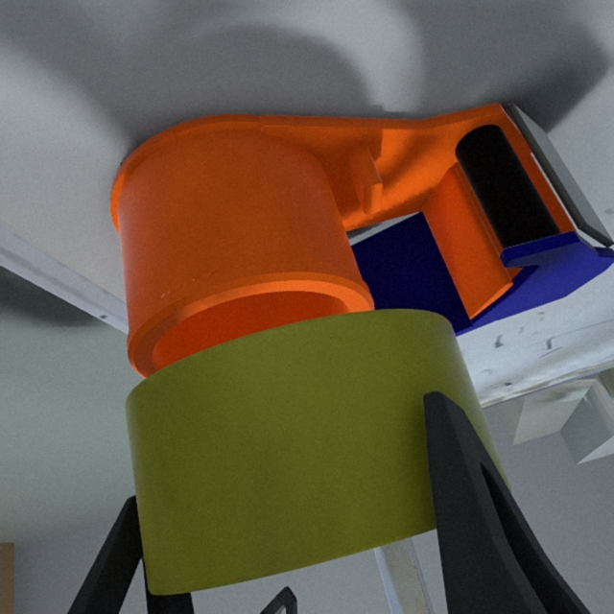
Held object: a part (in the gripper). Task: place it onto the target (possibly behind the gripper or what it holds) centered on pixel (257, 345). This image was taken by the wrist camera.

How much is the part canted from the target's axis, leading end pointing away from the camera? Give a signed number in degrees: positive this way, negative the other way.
-7
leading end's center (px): [293, 373]
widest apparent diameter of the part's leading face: 337 px
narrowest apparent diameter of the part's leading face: 78 px
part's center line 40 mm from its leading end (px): [328, 516]
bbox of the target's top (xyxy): [130, 278, 372, 392]
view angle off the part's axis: 77°
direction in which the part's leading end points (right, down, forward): [-0.24, -0.91, 0.33]
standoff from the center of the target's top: 12.0 mm
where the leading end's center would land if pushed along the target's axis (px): [284, 337]
